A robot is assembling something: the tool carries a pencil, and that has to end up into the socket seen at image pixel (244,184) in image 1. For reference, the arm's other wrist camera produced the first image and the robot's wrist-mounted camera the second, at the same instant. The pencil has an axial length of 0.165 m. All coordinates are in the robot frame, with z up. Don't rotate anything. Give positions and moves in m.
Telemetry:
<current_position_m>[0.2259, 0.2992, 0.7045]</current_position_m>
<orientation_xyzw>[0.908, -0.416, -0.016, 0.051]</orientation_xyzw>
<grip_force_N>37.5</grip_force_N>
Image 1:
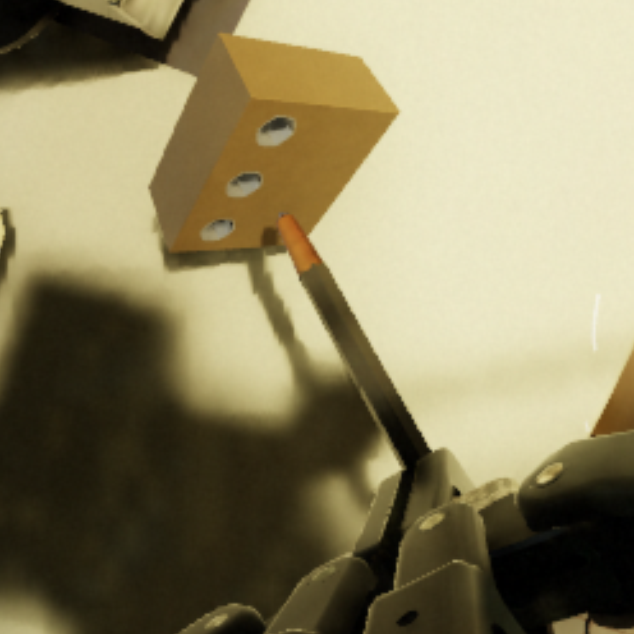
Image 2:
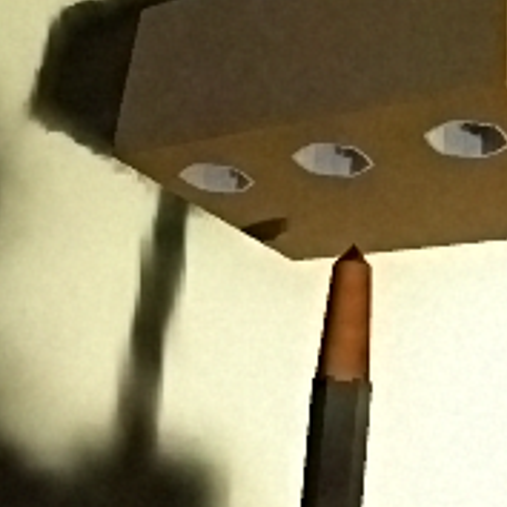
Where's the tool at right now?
[0.2259, 0.2992, 0.7045]
